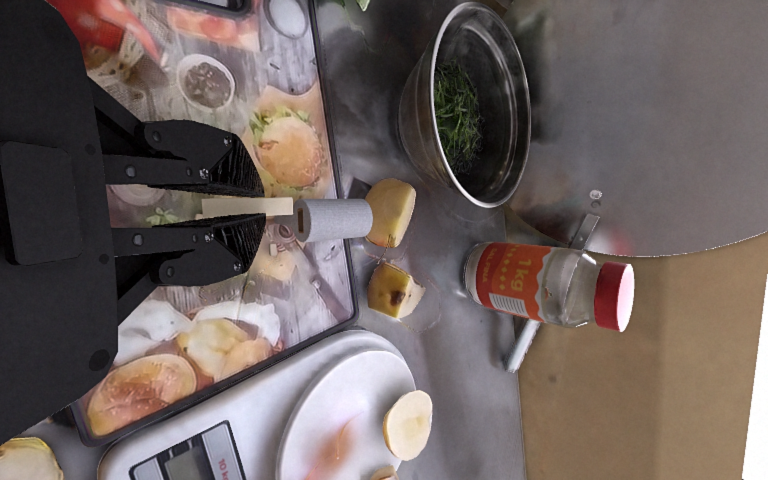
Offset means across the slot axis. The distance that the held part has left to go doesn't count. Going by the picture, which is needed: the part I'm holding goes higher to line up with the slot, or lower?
lower
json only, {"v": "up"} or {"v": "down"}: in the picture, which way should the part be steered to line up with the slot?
{"v": "down"}
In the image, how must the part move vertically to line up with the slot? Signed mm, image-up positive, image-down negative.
-10 mm
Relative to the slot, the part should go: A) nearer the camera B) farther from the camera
B
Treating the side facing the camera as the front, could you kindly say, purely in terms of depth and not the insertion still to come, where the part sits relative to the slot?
In front of it
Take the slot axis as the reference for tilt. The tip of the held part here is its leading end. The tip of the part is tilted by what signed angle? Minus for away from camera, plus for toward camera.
+17°
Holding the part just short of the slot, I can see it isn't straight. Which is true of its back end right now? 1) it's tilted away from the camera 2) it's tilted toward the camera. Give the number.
1
